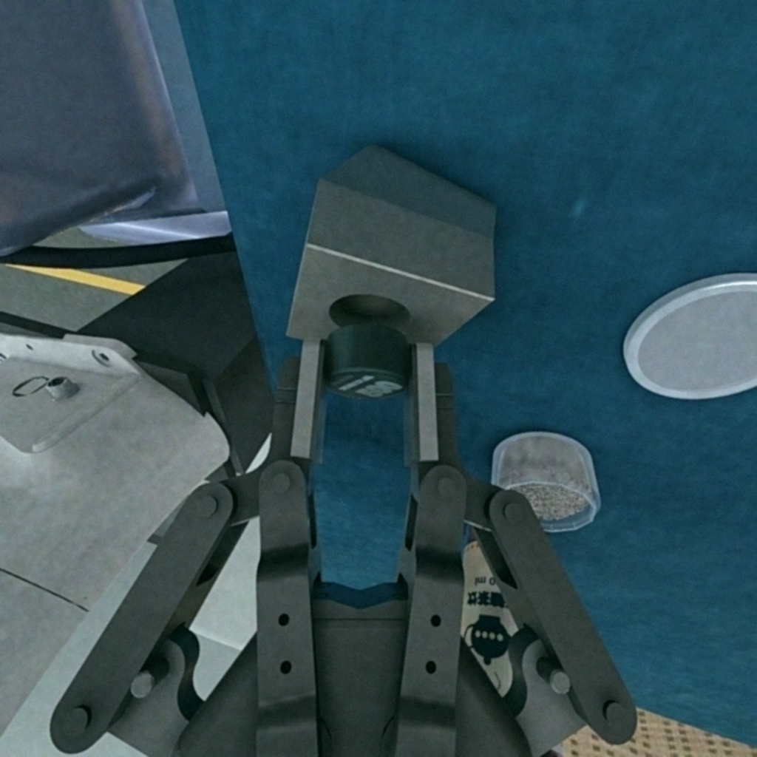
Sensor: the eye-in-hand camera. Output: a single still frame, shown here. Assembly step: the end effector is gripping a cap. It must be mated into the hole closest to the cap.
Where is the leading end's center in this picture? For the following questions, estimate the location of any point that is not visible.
[367, 343]
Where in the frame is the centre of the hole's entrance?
[370, 317]
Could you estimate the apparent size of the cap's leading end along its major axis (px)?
83 px
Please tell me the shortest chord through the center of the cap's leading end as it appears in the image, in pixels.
36 px
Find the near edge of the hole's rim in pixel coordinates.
[372, 294]
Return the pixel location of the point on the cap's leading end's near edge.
[370, 323]
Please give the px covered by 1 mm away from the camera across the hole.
1.4
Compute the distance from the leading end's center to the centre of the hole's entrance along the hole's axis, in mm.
9.9 mm
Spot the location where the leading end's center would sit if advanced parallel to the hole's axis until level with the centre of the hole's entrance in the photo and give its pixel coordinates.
[370, 317]
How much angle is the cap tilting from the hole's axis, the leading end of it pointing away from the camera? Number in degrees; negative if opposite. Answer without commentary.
0
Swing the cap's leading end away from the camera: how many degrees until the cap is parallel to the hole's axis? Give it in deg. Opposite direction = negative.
0
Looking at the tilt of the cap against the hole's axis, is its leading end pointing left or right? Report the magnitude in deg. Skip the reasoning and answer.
Left, 4°
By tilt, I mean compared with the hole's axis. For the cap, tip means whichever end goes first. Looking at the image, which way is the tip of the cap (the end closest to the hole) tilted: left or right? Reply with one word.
left
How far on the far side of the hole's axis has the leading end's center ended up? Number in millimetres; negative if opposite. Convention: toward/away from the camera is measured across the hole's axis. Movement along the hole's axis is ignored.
0.0
